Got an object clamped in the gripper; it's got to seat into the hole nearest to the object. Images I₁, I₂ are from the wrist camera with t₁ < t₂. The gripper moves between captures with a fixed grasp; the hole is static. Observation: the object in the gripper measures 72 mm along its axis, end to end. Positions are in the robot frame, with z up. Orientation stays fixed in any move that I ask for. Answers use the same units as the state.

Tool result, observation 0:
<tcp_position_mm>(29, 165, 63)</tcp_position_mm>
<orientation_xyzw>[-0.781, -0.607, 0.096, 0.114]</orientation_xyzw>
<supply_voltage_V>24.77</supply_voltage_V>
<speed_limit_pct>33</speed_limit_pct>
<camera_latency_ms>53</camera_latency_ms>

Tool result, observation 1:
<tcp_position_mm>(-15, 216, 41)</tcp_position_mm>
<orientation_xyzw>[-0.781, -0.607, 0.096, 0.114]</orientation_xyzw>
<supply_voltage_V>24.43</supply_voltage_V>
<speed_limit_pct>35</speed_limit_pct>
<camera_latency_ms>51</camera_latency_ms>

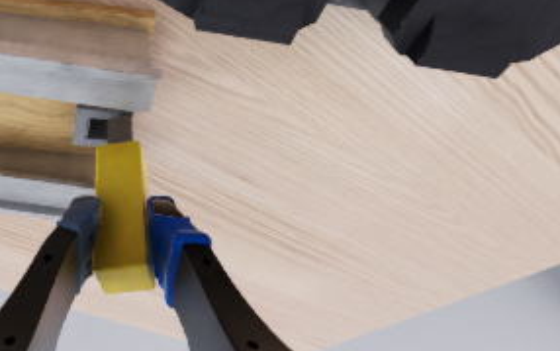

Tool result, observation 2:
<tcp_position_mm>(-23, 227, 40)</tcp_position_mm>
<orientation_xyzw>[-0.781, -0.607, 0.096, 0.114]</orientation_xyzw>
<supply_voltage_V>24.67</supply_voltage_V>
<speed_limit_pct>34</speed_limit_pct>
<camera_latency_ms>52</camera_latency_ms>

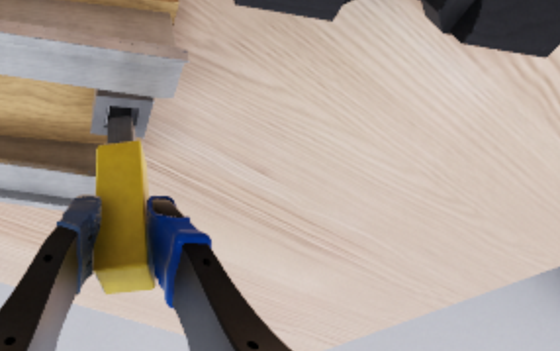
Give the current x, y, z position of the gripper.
(-23, 227, 40)

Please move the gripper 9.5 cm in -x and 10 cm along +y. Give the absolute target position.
(-118, 327, 40)

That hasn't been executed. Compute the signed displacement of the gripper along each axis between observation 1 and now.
(-8, 11, -1)

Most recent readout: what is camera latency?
52 ms
